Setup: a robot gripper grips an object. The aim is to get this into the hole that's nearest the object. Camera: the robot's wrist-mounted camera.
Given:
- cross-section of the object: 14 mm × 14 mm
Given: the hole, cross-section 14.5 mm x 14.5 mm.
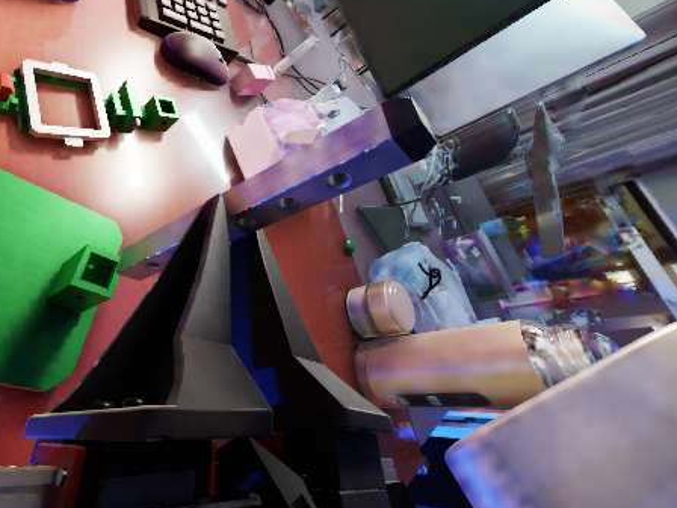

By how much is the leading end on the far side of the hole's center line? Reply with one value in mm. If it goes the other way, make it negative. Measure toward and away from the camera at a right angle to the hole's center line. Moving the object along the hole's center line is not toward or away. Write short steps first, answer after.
Leading end at (128, 266), hole at (99, 270)
Gap along the axis ≈ 18.3 mm
Pushed straight in, it lands at (114, 274)
Its miss has a component of 11.6 px to the far side
Scale that way ≈ 1.78 px/mm
Offset = 11.6 / 1.78 = 6.5 mm
Answer: +6.5
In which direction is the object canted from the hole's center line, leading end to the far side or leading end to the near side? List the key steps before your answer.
If it were straight, the object would be seen about 28° from end-on
It's seen about 32° from end-on
Its back end leans 32 - 28 = 4° to the far side, so its leading end points to the near side
Answer: Near side
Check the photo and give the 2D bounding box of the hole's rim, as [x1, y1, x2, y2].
[80, 252, 117, 289]
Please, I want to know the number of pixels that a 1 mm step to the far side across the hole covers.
1.8
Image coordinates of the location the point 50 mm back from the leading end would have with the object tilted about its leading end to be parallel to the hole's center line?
(178, 237)
